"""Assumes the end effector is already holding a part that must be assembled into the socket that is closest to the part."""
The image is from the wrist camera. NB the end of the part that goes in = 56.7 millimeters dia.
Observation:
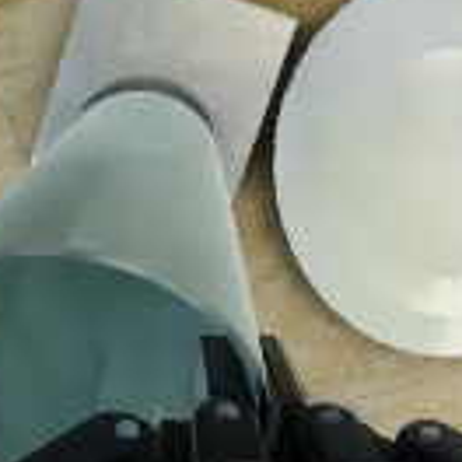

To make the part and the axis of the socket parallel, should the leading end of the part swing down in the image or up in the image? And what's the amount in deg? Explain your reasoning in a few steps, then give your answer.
Leading end at (143,160)
50 mm back along its center line: (122,231)
If it were straight, that would be at (137,183)
The difference has a component of 49.7 px down in the image
At about 3.3 px/mm, that's 49.7 / 3.3 = 15.1 mm
Its back end leans asin(15.1 / 50) = 18° that way, so its leading end points up in the image
Answer: 18° down
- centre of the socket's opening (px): (143,150)
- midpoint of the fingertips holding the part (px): (237,370)
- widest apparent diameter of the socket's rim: 150 px
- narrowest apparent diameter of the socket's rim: 145 px
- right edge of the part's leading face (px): (219,165)
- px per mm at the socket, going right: 2.6
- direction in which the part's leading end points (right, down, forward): [0.16, -0.67, 0.73]
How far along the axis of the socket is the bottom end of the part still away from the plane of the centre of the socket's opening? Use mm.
Unclear when looking along the axis: about 6 to 35 mm. A look from the side would help.
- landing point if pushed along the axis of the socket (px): (145,153)
